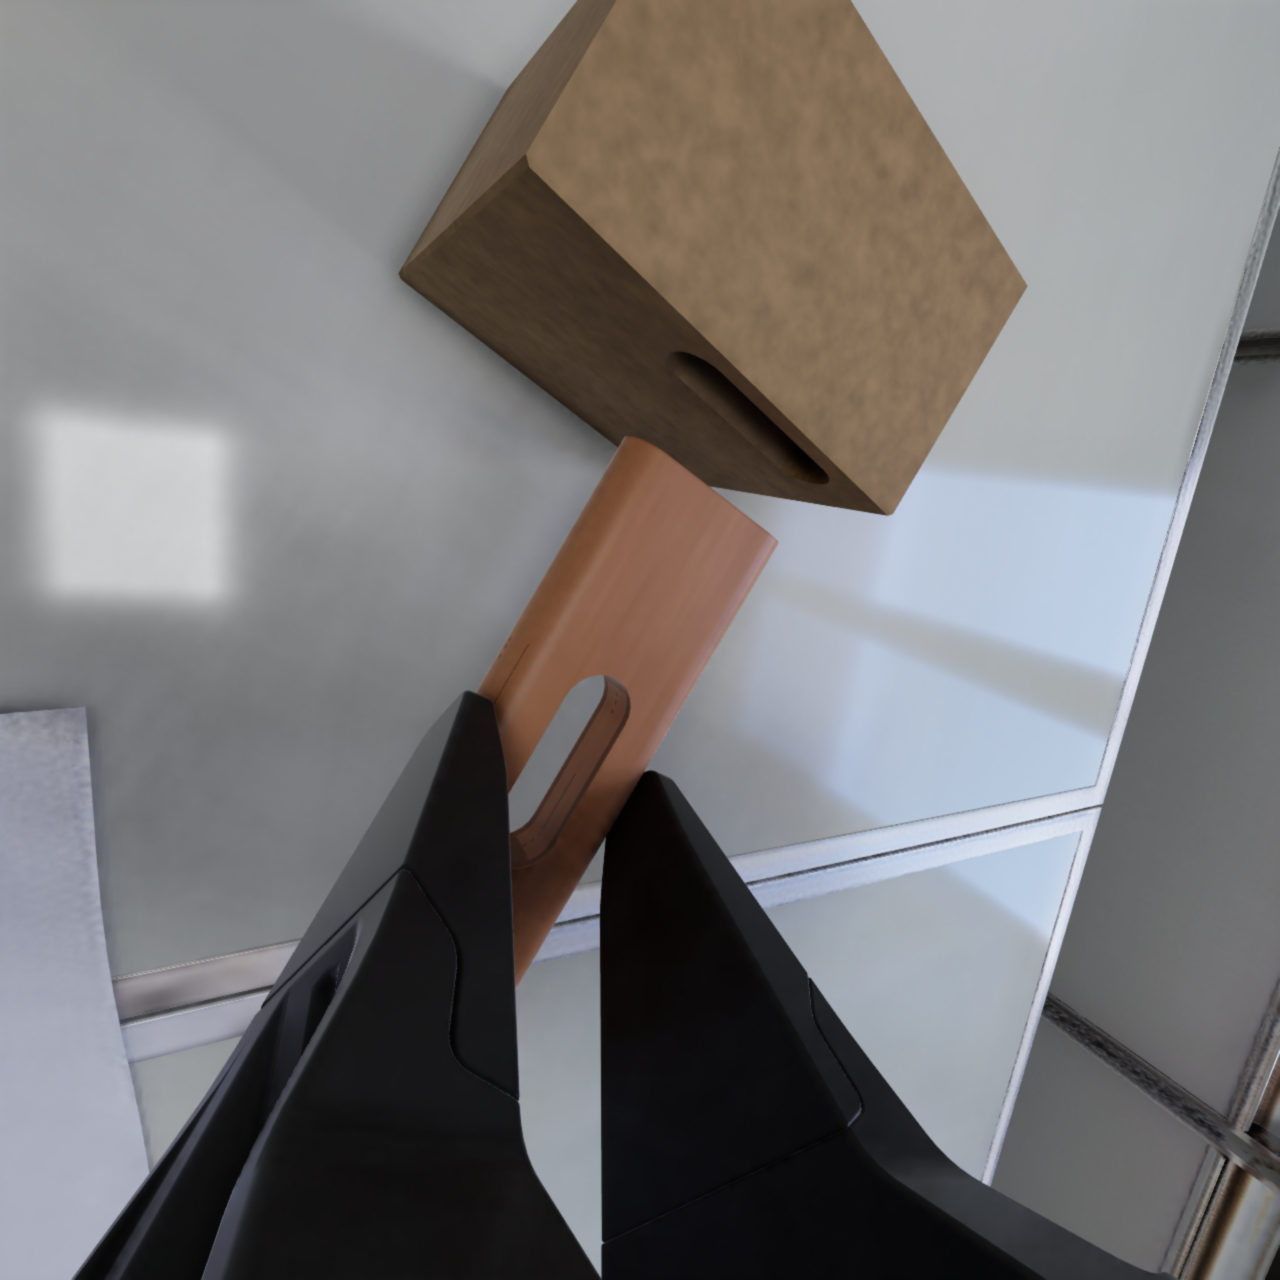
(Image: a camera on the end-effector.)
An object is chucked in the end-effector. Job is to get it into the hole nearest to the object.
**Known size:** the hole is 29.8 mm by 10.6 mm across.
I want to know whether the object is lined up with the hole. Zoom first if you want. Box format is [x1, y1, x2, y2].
[470, 150, 1250, 930]
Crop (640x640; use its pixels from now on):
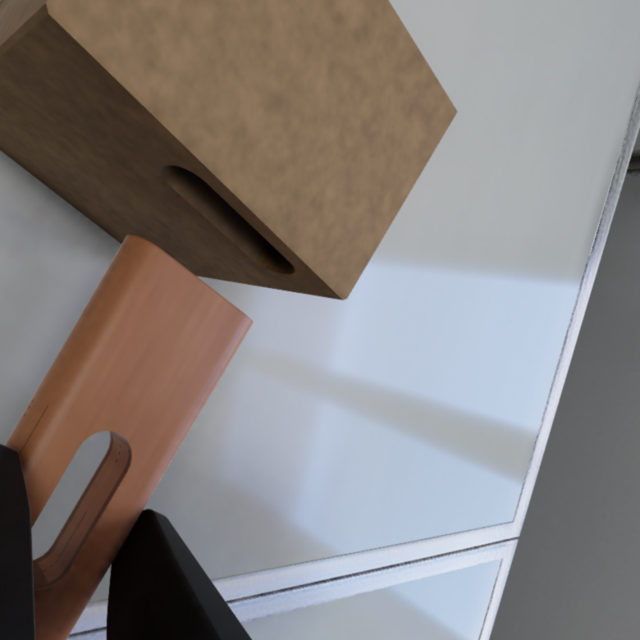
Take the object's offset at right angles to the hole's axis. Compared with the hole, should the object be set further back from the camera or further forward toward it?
Further forward
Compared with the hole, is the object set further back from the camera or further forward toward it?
Further back
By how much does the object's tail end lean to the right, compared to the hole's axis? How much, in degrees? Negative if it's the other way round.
0
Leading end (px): (192, 281)
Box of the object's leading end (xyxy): [127, 234, 252, 323]
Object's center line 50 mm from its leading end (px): (49, 526)
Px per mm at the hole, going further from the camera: 2.1
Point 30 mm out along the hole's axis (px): (137, 381)
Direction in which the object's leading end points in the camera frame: [0.51, -0.86, -0.01]
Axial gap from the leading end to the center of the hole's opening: 9.9 mm
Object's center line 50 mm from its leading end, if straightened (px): (47, 526)
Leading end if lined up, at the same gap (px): (199, 276)
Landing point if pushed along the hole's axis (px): (221, 233)
